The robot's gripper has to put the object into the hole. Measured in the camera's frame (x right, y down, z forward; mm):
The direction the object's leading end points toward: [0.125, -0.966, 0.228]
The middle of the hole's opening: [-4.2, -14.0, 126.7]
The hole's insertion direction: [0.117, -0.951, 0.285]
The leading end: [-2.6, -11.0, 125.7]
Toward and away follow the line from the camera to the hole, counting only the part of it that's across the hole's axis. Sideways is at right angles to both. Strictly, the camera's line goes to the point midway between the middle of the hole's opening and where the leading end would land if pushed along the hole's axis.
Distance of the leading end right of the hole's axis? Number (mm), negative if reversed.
1.9

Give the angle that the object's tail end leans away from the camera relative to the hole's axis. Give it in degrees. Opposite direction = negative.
3.4

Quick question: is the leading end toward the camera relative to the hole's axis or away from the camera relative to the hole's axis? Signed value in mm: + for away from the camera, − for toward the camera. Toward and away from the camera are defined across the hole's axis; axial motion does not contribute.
-0.2
